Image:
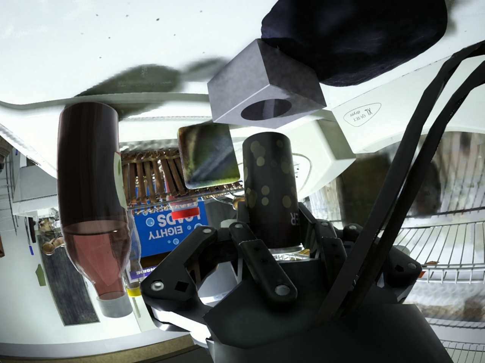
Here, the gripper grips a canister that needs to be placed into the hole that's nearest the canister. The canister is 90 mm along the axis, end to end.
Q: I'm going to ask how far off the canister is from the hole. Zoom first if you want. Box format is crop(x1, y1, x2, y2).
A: crop(150, 80, 370, 300)
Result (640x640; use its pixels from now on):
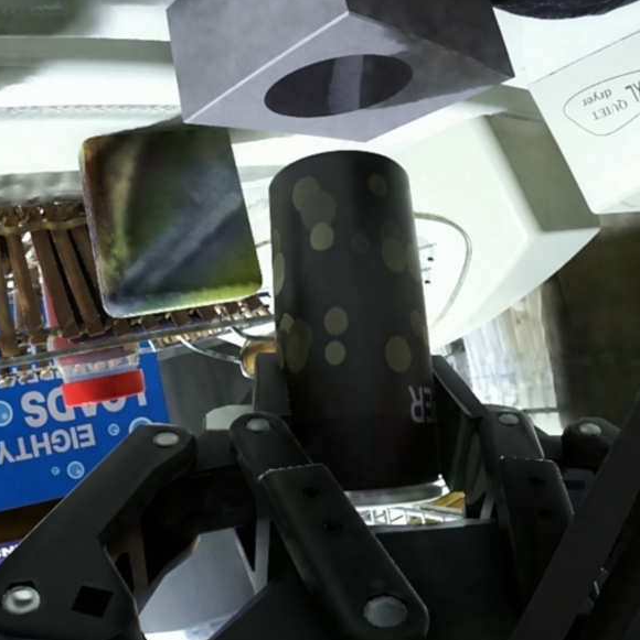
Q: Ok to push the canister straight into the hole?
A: No. Tilt the canister's back end 4.6° to the right and 12.8° away from the viewer, pivoting on its leading end. Move the canister 6.4 mm to the right. Then slide it straight in.
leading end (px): (337, 180)
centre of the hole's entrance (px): (339, 88)
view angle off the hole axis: 68.4°
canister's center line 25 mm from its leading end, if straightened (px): (355, 264)
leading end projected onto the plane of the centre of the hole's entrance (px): (318, 93)
